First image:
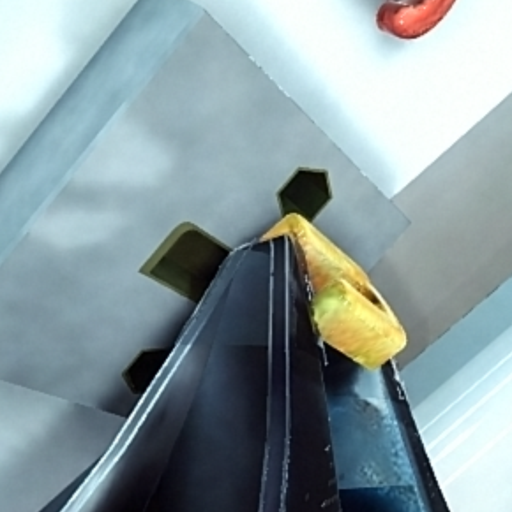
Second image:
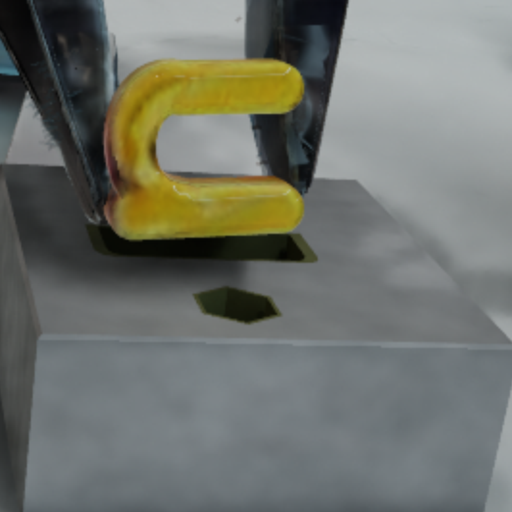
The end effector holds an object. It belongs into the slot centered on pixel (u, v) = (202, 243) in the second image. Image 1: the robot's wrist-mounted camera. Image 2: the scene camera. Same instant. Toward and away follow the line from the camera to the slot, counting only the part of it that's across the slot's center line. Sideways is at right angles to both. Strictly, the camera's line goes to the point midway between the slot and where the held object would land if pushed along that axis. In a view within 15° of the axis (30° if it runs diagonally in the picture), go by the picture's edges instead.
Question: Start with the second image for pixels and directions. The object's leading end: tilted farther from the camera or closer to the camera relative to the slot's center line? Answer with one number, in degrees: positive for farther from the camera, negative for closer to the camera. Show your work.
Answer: If it were straight, the object would be seen about 70° from end-on
It's seen about 77° from end-on
Its back end leans 77 - 70 = 7° farther from the camera, so its leading end points closer to the camera
So: -7
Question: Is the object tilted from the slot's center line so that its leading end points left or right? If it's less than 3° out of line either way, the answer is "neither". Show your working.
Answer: Leading end at (203, 234)
20 mm back along its center line: (204, 71)
If it were straight, that would be at (224, 75)
The difference has a component of 20.5 px left
At about 8.39 px/mm, that's 20.5 / 8.39 = 2.4 mm
Its back end leans asin(2.4 / 20) = 7° that way, so its leading end points right
So: Right
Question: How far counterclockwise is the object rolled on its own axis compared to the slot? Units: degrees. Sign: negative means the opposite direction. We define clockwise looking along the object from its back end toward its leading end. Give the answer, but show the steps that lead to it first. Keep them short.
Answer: Across its leading end, its midline runs from (110, 237) to (295, 230)
Matched to the slot, that would run from (111, 238) to (294, 229)
So it's rolled about 2° clockwise
So: -2
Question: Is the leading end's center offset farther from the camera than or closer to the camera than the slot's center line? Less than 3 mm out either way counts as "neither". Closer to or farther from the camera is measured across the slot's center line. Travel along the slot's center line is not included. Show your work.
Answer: The second image: leading end at (203, 234), slot at (202, 243)
The first image: leading end at (312, 251), slot at (228, 284)
Let g be the gap along the axis, d the offset away from the second image's camera, and s the offset to the right in the second image
s ≈ 0.1 mm
In the second image it looks 1.2 mm out along the axis: 0.94 g + 0.34 d = 1.2
In the first image it looks 14.6 mm across the axis (right is positive): -1.0 d - 0.09 s = 14.6
Solving: g = 6.6 mm, d = -14.6 mm
So: Closer
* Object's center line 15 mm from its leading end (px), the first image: (354, 314)
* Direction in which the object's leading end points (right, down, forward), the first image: [-0.41, -0.64, 0.65]
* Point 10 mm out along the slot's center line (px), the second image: (211, 173)
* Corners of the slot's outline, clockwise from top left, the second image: (97, 226), (288, 233), (309, 261), (108, 254)
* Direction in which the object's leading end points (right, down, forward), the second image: [0.01, 0.97, 0.23]
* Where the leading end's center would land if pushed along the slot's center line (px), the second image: (197, 284)
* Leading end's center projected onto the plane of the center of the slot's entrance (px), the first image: (294, 233)
